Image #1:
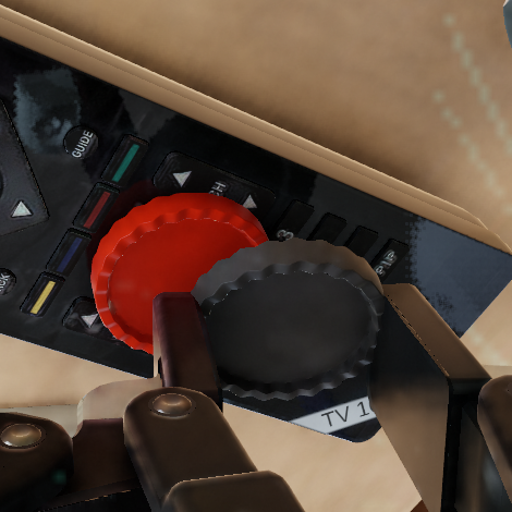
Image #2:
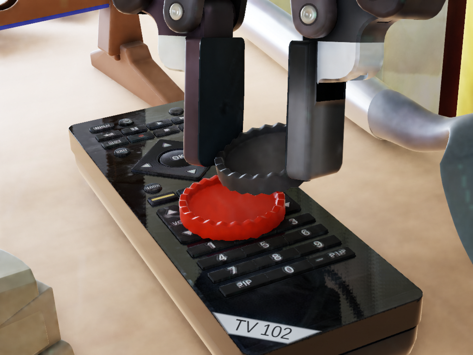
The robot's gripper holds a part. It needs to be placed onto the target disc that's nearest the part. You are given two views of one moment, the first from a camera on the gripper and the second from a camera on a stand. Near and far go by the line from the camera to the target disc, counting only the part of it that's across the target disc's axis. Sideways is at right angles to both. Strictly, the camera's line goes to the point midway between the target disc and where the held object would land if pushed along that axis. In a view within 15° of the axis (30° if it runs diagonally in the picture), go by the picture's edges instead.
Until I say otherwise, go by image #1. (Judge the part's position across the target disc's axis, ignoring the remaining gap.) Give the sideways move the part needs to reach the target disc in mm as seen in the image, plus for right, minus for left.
-14 mm
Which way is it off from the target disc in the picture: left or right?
Right
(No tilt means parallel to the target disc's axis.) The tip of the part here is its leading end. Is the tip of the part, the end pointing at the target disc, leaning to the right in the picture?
Yes
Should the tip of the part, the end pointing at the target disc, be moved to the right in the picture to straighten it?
No
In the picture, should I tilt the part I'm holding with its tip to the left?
Yes
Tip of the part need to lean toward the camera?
No
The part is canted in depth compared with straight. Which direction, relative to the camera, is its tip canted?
Toward the camera
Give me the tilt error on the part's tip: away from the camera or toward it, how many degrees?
Toward the camera, 4.0°
